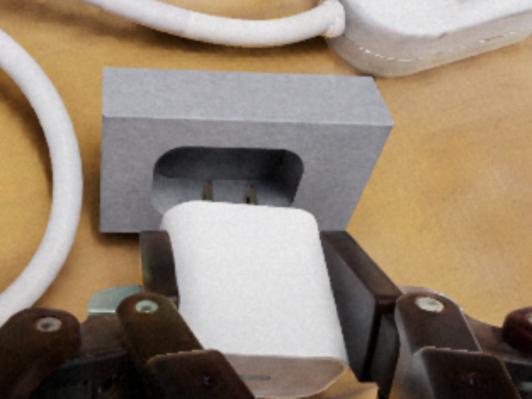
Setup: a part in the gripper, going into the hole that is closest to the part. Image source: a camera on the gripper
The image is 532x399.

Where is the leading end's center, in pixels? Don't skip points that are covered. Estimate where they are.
(227,187)

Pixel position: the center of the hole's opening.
(225,185)

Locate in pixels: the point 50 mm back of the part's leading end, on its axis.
(249,347)

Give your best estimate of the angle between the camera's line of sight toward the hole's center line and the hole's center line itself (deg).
43.9°

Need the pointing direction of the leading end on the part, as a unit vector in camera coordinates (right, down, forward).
[-0.02, -0.83, 0.55]

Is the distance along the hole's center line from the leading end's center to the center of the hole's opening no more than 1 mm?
yes

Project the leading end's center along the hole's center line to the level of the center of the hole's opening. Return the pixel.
(227,186)

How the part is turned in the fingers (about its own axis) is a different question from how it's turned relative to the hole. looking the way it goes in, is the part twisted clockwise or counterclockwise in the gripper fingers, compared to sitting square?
clockwise

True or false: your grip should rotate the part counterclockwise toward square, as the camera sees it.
True

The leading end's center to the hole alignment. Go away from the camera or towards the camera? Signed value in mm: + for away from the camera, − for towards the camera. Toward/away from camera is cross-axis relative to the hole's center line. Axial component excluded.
-0.6

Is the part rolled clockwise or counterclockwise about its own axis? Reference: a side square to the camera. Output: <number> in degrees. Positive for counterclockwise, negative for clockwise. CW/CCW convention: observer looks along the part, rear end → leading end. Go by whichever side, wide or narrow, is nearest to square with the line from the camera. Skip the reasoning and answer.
-21.3

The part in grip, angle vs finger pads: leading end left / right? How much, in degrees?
left, 0.1°

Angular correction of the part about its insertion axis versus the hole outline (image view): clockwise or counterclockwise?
counterclockwise

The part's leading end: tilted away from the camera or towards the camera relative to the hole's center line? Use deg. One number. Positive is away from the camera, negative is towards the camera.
-7.7

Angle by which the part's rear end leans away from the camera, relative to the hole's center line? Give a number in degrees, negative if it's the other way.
7.7
